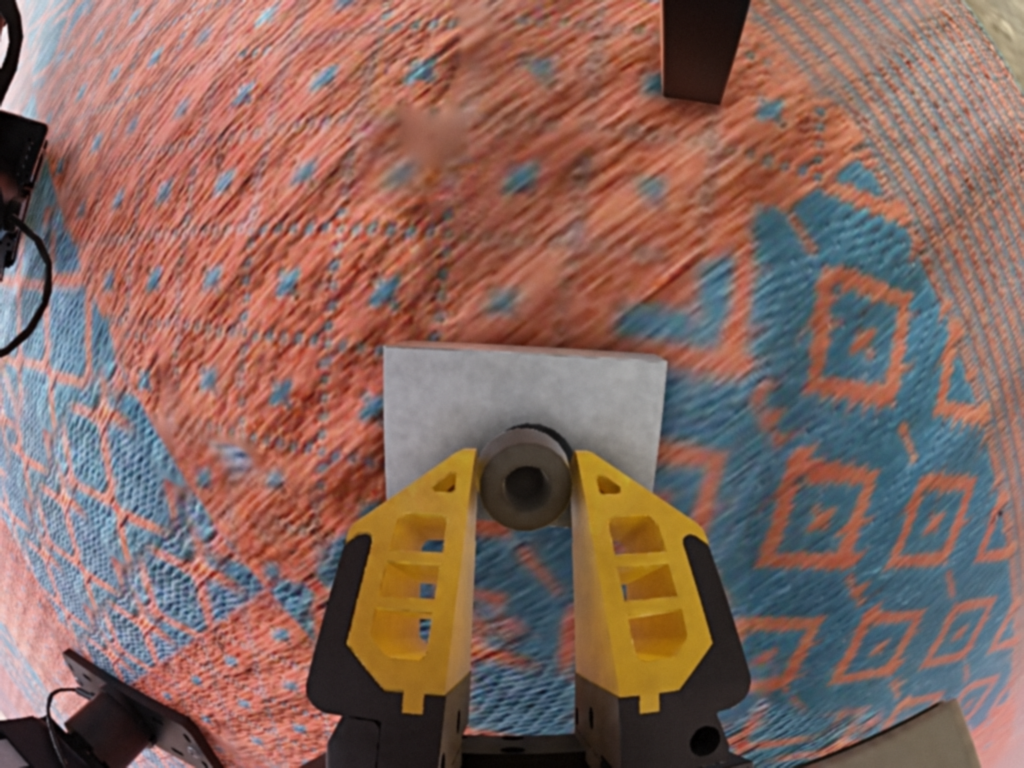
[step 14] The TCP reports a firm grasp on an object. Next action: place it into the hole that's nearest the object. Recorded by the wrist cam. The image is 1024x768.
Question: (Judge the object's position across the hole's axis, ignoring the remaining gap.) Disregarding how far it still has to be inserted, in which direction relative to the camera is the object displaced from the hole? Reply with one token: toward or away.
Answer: toward

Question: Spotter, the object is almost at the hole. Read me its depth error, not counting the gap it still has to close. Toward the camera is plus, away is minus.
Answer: +1.4 mm

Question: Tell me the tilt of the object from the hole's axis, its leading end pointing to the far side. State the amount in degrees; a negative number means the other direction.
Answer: 6

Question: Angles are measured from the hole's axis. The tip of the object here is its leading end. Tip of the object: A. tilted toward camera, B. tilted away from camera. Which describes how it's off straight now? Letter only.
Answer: B

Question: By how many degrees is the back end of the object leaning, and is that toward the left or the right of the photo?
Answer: 10°, toward the right.

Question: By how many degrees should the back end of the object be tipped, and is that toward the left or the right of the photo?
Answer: 10°, toward the left.

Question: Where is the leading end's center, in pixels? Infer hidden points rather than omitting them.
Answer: (522, 473)

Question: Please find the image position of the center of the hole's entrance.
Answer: (530, 466)

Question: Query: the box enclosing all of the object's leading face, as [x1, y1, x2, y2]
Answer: [475, 427, 568, 516]

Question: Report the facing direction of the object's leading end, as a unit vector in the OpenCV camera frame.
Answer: [-0.06, -0.11, 0.99]

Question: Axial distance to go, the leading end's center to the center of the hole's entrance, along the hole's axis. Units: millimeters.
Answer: 10.7 mm

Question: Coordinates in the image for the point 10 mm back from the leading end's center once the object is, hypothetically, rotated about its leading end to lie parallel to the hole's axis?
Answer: (517, 486)

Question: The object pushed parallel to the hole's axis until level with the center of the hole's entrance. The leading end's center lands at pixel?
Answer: (526, 460)
